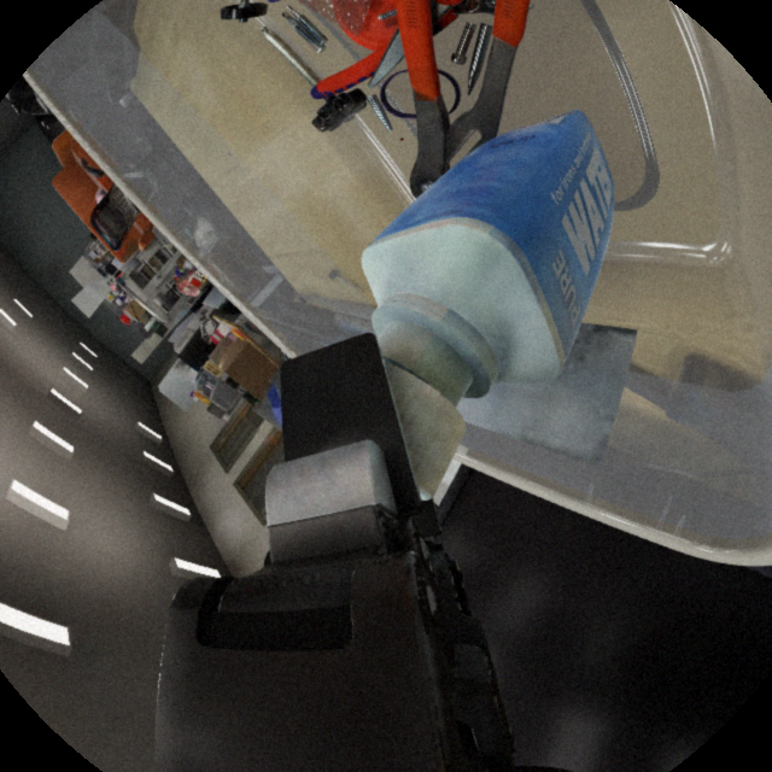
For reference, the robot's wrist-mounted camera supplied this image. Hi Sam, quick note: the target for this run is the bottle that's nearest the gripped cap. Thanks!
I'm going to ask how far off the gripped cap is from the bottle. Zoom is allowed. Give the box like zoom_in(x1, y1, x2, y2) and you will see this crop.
zoom_in(260, 280, 470, 490)
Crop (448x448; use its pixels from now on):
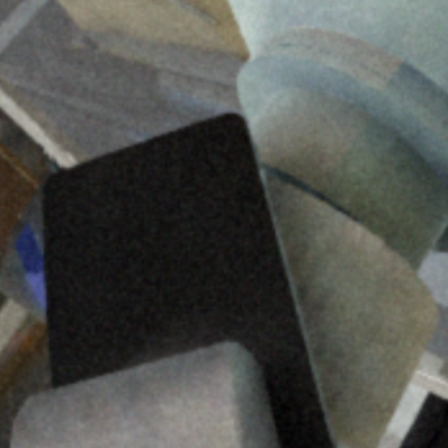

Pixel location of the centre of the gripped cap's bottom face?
(289, 254)

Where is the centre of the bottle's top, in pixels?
(309, 230)

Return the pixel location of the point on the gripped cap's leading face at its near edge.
(324, 200)

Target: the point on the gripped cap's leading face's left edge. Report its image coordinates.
(148, 174)

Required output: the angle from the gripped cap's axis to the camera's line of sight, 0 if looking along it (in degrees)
72

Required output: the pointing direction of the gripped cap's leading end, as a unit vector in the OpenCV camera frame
[0.47, -0.82, 0.33]

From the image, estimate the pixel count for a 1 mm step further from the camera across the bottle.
2.3

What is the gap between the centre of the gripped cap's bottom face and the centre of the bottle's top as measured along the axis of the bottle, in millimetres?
3.5

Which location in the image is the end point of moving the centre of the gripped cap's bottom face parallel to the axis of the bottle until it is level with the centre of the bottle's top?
(304, 231)

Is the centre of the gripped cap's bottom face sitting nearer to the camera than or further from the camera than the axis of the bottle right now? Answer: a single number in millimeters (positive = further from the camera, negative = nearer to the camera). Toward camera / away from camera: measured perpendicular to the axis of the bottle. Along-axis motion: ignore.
1.7

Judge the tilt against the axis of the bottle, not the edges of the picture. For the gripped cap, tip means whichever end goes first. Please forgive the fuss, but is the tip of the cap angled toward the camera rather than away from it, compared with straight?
No

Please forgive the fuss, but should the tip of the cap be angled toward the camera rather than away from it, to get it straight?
Yes
